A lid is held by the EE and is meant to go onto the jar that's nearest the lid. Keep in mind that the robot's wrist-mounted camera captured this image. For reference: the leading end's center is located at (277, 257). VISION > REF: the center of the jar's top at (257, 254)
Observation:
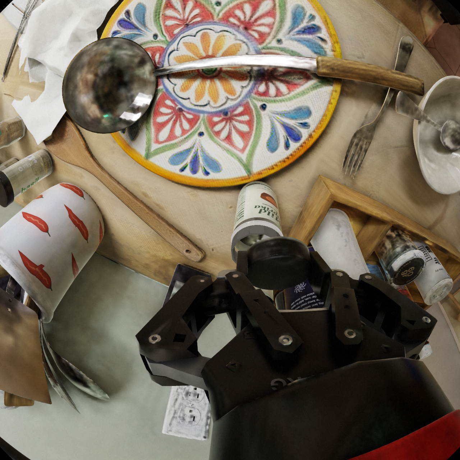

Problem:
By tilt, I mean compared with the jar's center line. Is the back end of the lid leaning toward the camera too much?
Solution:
No

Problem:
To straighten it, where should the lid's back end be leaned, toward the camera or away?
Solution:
It should be leaned toward the camera.

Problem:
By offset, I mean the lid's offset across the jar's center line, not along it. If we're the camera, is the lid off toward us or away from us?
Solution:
toward us

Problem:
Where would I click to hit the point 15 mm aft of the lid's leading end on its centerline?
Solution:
(278, 273)

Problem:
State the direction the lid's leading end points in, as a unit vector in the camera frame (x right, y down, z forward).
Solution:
[0.04, -0.73, 0.68]

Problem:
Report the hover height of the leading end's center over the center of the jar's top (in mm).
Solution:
12 mm

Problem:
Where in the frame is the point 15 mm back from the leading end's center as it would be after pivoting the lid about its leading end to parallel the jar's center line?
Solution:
(278, 271)

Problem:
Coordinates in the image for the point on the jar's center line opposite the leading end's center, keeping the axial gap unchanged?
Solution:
(257, 264)

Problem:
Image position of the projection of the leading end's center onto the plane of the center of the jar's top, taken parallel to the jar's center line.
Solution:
(275, 247)
